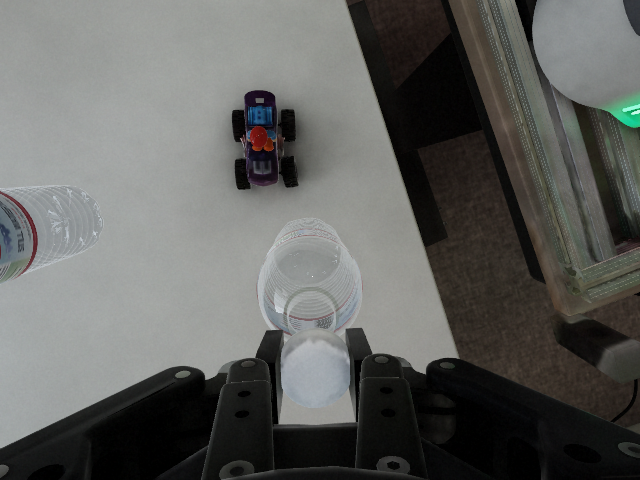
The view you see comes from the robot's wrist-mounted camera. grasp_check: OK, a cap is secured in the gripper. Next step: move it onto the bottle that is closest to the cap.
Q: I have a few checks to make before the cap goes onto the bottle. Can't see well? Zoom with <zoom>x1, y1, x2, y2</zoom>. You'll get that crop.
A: <zoom>220, 280, 380, 440</zoom>
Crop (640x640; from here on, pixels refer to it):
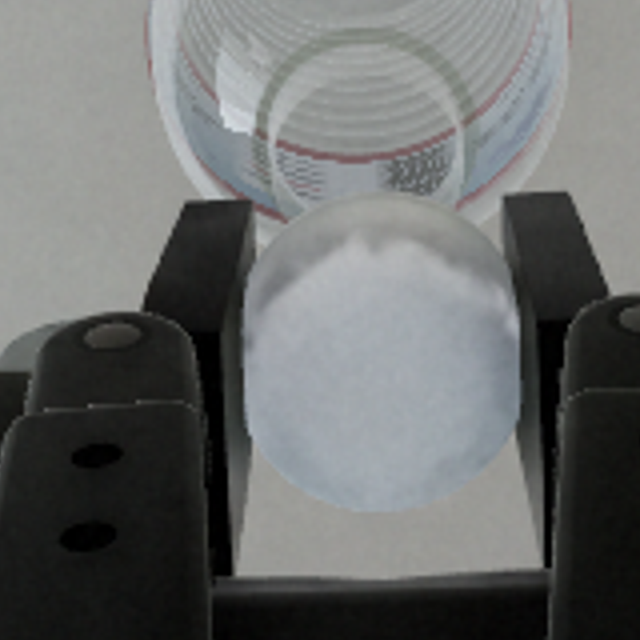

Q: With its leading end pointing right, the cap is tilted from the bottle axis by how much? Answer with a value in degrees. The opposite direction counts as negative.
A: +1

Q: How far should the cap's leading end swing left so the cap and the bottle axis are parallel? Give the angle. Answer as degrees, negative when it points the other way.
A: +1

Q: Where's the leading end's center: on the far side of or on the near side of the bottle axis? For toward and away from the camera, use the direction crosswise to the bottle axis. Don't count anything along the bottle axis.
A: Far side

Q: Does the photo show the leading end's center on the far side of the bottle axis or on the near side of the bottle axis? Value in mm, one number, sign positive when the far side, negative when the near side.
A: +7

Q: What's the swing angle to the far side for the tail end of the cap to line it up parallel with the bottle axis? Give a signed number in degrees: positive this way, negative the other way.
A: +4

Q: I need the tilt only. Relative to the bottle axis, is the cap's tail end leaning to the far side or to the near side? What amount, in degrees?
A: Near side, 4°

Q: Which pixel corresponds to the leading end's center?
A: [379, 327]

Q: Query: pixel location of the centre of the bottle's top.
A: [367, 168]

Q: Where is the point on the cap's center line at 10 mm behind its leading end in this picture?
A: [381, 369]

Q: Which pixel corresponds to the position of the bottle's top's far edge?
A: [373, 261]

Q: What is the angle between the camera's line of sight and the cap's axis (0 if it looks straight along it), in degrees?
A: 22°

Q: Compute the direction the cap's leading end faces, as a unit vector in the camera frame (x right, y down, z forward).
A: [-0.03, -0.09, 1.00]

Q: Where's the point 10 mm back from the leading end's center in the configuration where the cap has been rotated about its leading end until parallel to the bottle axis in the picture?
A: [383, 376]

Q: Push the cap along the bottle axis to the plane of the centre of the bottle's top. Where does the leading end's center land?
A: [372, 223]
